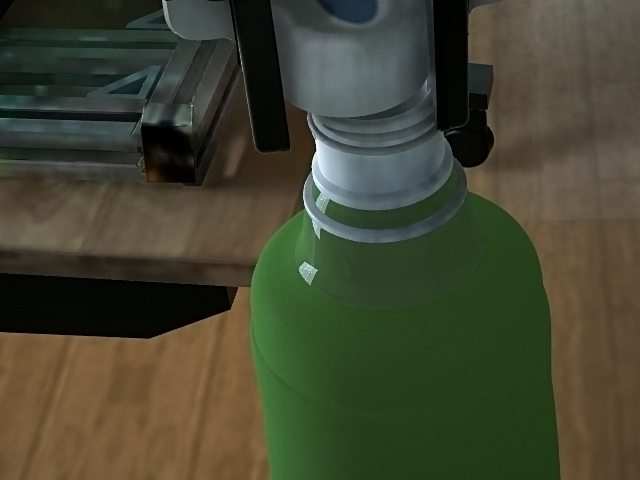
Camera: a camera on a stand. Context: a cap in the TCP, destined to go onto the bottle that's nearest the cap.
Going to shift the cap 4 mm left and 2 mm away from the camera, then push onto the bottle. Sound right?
Not yet. That move goes the wrong way. Tilt the cap's top 2.8 deg away from the camera, pivoting on its leading end. Move the cap 4 mm right and 2 mm away from the camera. Then push it straight on.

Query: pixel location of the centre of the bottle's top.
(374, 86)

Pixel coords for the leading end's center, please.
(352, 70)

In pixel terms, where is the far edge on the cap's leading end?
(348, 26)

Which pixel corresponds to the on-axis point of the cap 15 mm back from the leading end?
(345, 4)

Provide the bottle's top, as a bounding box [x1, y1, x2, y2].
[309, 51, 440, 124]

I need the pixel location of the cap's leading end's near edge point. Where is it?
(356, 117)

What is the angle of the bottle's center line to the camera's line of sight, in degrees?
56.6 deg

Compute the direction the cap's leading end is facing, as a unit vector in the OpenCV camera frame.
[0.10, 0.74, 0.67]

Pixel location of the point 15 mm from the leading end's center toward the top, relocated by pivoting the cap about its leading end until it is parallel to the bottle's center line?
(345, 2)

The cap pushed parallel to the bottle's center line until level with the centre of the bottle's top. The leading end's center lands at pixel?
(354, 94)
